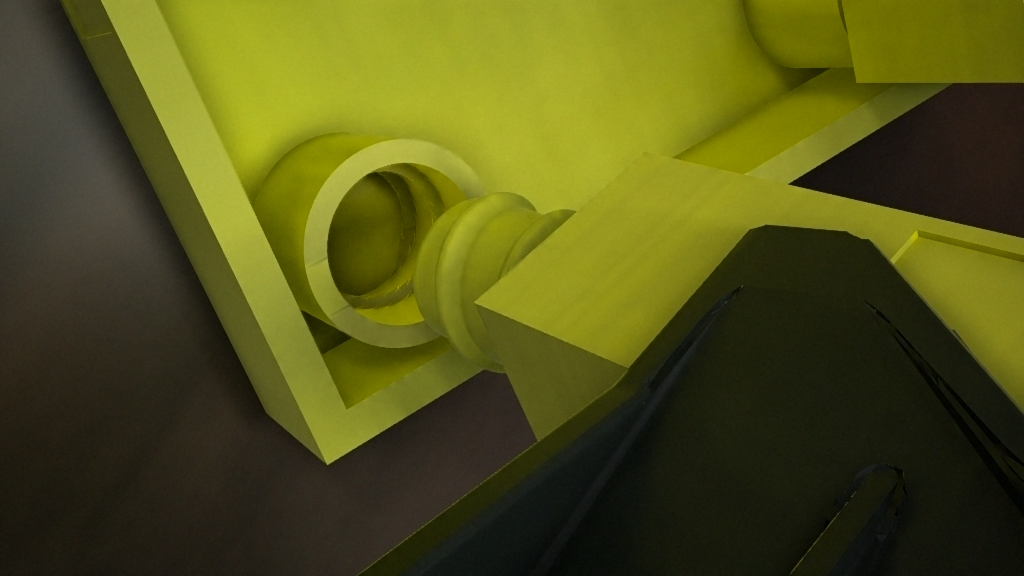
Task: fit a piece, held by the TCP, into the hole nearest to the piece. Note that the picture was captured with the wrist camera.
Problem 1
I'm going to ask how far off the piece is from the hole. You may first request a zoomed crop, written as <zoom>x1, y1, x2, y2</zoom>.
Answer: <zoom>260, 0, 770, 510</zoom>
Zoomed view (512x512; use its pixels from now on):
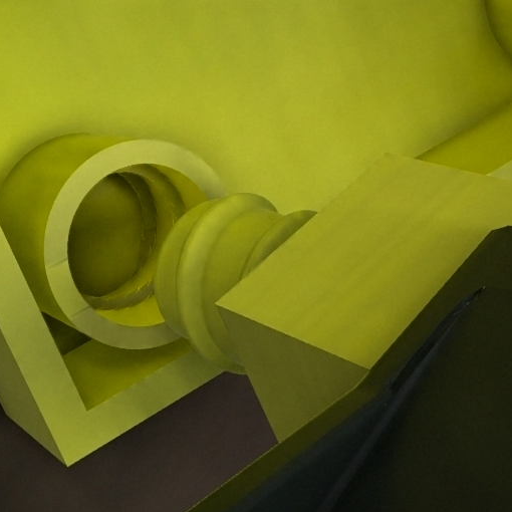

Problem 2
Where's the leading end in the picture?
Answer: (210, 268)

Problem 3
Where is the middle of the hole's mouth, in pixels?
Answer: (145, 245)

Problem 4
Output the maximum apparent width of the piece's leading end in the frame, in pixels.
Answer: 146

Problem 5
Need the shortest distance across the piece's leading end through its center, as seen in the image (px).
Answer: 109

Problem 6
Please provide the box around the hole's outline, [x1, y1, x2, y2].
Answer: [68, 164, 216, 326]

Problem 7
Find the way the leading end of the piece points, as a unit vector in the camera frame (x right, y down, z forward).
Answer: [-0.66, -0.26, 0.71]

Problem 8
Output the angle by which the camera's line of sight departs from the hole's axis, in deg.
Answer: 26

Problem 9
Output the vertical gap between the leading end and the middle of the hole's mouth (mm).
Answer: 17

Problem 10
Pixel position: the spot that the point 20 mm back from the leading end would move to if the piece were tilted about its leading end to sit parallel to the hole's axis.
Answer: (286, 292)

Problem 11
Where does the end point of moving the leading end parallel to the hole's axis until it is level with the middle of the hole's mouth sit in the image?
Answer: (160, 253)

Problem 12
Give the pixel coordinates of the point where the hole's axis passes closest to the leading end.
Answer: (195, 261)

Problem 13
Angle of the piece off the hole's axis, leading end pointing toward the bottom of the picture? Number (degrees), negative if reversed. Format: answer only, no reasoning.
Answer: -3

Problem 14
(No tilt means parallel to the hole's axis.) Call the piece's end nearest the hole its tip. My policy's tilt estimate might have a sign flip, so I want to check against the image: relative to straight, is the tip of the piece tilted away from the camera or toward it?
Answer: The tip is tilted toward the camera.

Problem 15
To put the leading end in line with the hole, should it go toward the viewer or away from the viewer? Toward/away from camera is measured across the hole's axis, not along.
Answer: toward

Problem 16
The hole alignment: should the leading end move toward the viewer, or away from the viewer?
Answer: toward
